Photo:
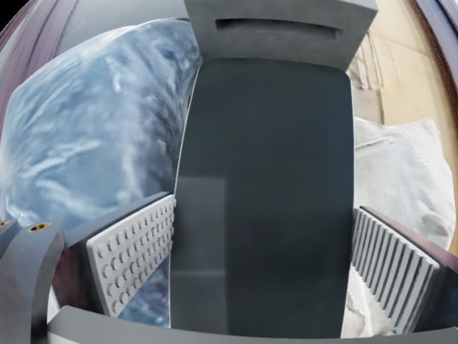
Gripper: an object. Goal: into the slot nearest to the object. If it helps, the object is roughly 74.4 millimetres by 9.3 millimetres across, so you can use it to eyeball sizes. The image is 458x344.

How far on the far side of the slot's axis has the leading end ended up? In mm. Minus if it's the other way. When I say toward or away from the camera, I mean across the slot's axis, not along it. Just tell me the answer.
-7.1
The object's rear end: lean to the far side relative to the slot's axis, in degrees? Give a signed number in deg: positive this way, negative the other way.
0.1
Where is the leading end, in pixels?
(275, 63)
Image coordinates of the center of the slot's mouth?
(279, 26)
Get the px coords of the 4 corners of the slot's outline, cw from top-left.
(214, 19), (344, 29), (339, 42), (217, 32)
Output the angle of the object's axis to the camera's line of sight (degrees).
47.6°
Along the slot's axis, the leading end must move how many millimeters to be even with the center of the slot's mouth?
40.4 mm
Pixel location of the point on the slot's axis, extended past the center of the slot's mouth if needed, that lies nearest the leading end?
(275, 71)
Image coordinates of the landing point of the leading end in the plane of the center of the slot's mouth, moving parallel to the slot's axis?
(280, 18)
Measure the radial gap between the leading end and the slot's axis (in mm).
7.1 mm
